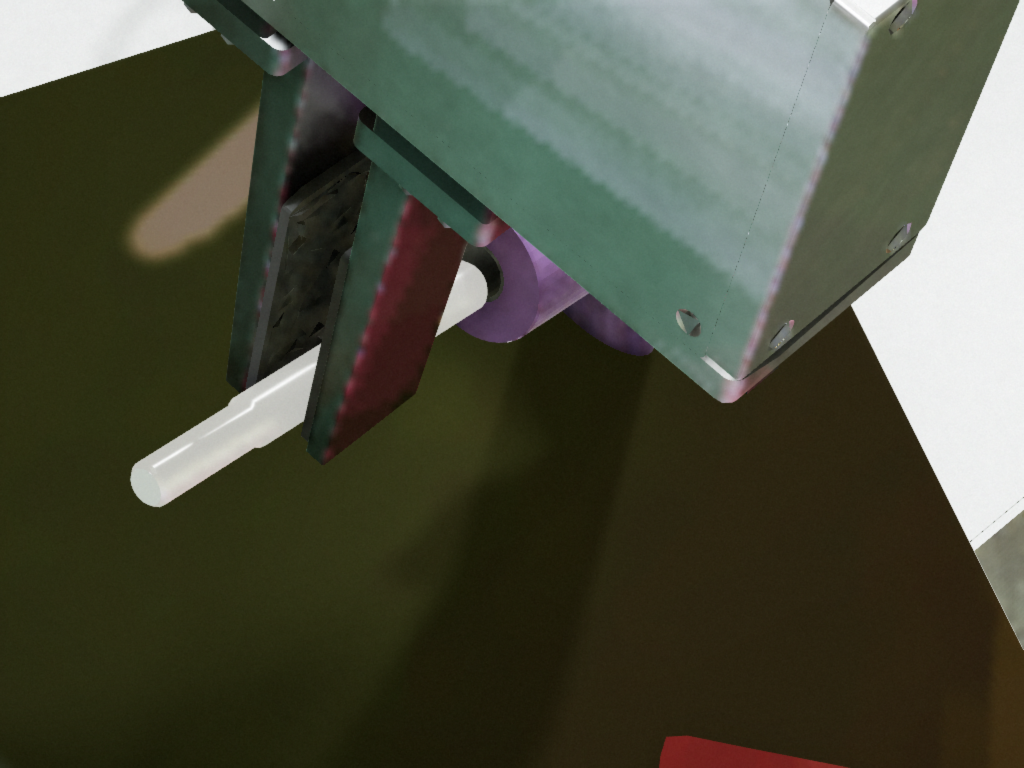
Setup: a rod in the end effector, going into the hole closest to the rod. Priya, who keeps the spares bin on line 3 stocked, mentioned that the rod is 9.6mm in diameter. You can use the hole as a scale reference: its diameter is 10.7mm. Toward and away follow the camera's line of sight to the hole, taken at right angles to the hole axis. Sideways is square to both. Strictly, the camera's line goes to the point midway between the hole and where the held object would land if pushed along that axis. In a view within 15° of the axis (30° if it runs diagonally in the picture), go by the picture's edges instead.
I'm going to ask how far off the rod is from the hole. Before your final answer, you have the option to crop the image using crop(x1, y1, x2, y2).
crop(420, 220, 540, 340)
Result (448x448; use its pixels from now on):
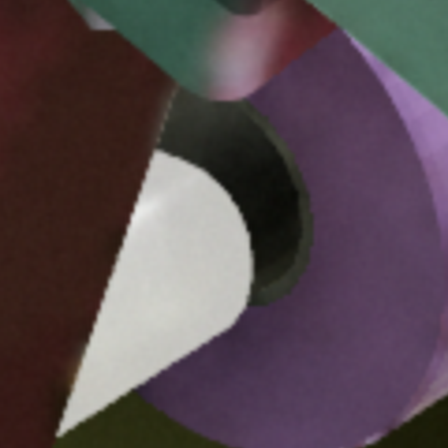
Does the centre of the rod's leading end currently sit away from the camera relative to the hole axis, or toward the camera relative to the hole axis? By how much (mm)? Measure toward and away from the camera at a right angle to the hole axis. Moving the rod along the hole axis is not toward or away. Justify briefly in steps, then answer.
Leading end at (188, 232), hole at (213, 190)
Gap along the axis ≈ 1.5 mm
Pushed straight in, it lands at (208, 220)
Its miss has a component of 20.0 px away from the camera
Scale that way ≈ 14.2 px/mm
Offset = 20.0 / 14.2 = 1.4 mm
Final answer: Away, 1.4 mm
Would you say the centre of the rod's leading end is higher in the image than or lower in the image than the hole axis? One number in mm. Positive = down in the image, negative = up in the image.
1.1
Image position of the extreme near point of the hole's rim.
(278, 149)
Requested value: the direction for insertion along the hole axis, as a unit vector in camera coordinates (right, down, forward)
[0.62, -0.41, 0.67]
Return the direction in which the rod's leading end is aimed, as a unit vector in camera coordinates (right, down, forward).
[0.62, -0.41, 0.67]
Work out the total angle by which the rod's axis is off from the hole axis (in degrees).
0 degrees
